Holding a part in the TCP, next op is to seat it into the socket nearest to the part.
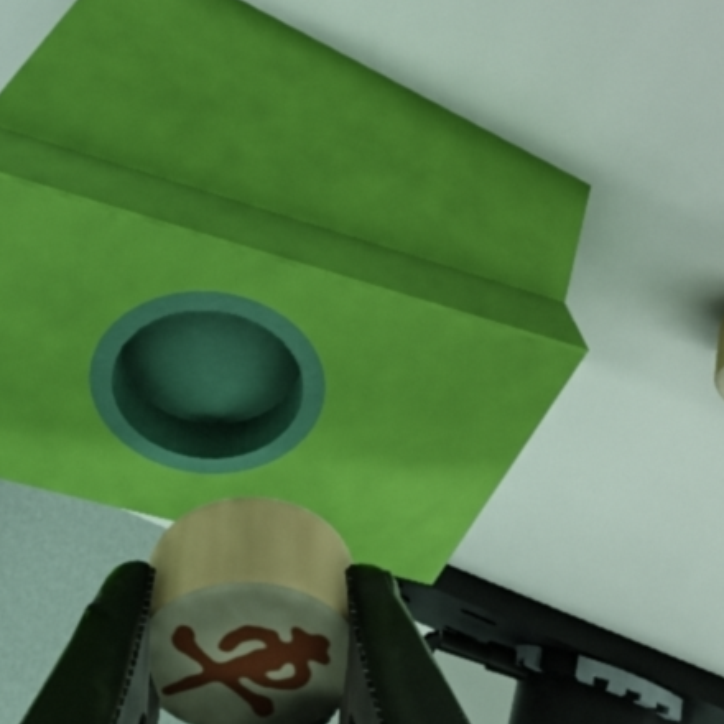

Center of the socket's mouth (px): (207, 388)
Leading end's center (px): (251, 570)
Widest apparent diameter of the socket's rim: 192 px
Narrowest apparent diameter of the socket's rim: 147 px
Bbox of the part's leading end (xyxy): [149, 492, 353, 640]
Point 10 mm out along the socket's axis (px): (200, 439)
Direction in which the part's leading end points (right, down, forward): [0.00, -0.42, 0.91]
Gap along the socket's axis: 24.1 mm
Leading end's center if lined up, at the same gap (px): (188, 527)
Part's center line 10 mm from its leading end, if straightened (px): (247, 648)
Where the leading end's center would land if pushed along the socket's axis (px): (258, 428)

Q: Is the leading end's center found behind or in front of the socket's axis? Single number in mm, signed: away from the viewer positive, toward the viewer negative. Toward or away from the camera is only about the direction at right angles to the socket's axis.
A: +6.7

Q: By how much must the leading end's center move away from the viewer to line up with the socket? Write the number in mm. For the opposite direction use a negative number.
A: -6.7

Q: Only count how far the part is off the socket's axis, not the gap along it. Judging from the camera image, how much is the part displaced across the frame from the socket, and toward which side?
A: 7.9 mm toward the right

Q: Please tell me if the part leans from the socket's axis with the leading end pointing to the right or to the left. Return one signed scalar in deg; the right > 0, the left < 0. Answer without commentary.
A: 0

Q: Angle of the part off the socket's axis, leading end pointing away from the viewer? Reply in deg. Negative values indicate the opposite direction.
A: +4

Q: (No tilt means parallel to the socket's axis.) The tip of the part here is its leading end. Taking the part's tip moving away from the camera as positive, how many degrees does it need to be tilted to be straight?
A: -4°
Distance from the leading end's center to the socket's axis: 10.4 mm
